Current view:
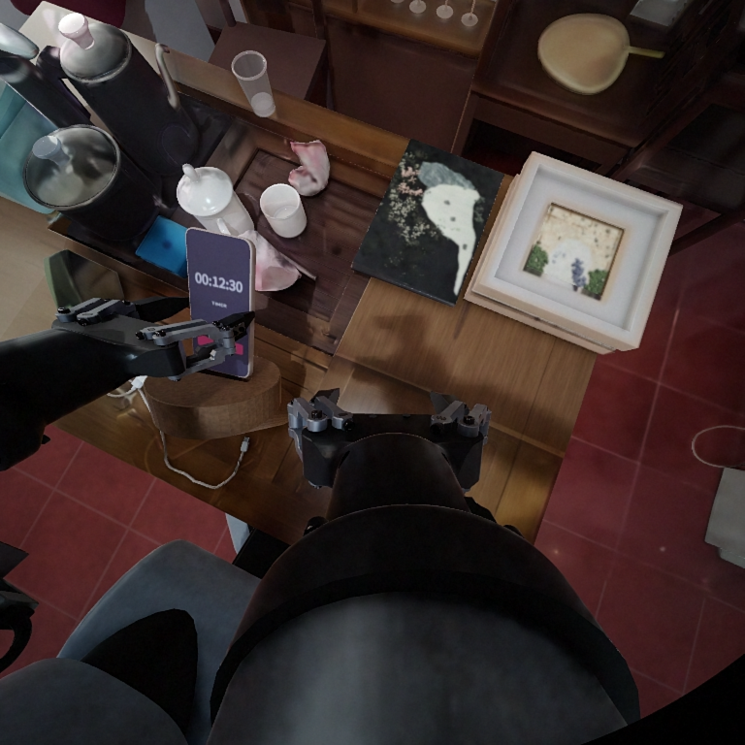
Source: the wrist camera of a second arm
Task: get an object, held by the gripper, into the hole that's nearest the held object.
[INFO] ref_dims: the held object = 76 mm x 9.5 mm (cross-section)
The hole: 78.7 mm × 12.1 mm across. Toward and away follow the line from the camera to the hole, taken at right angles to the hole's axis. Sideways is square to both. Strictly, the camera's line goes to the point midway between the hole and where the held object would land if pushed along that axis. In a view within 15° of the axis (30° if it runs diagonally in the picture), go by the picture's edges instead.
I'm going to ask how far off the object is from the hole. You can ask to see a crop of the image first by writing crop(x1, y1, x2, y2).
crop(70, 170, 340, 440)
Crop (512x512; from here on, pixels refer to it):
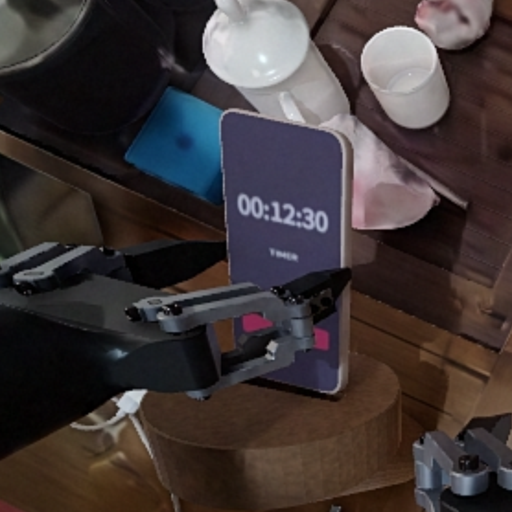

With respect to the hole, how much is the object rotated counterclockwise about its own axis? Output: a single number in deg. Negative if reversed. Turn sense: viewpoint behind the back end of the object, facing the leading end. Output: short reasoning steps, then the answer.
Across its leading end, its midline runs from x=248, y=372 to x=336, y=394
Matched to the hole, that would run from x=247, y=373 to x=337, y=393
So it's rolled about 1° clockwise
So: -1

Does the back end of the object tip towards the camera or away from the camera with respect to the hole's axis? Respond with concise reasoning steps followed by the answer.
If it were straight, the object would be seen about 64° from end-on
It's seen about 67° from end-on
Its back end leans 67 - 64 = 3° away from the camera, so its leading end points towards the camera
So: Away

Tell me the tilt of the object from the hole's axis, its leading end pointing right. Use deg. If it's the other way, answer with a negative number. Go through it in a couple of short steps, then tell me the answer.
Leading end at x=292, y=383
50 mm back along its center line: x=290, y=311
If it were straight, that would be at x=283, y=313
The difference has a component of 7.2 px right
At about 1.87 px/mm, that's 7.2 / 1.87 = 3.9 mm
Its back end leans asin(3.9 / 50) = 4° that way, so its leading end points left
So: -4

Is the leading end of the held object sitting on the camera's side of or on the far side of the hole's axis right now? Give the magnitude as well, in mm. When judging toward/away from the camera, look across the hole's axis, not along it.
Hard to tell from this view: somewhere between 3.0 mm to the camera's side and 9.0 mm to the far side. A closer look or another angle would help.

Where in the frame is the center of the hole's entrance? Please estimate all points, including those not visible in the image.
x=286, y=386

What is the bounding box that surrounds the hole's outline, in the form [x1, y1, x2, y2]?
[222, 371, 348, 402]

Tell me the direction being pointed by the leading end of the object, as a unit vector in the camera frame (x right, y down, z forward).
[-0.20, 0.92, 0.34]

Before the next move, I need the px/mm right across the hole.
1.8

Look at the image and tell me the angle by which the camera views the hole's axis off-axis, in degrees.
63

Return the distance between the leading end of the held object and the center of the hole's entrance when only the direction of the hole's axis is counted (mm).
0.7

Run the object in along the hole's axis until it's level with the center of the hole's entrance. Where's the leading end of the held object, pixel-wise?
x=292, y=384
